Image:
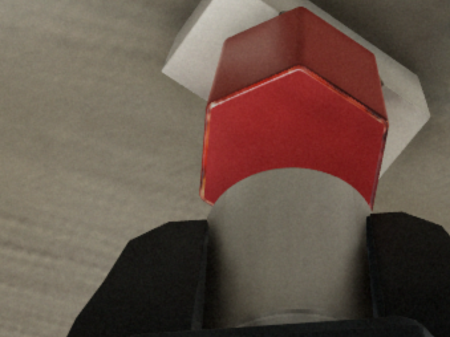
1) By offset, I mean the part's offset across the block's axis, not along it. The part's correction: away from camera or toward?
Away from the camera.
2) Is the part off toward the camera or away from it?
toward
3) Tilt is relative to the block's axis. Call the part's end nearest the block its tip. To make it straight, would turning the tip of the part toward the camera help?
No
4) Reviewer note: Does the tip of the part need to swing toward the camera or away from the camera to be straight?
The tip needs to swing 12° away from the camera.
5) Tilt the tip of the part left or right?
Right
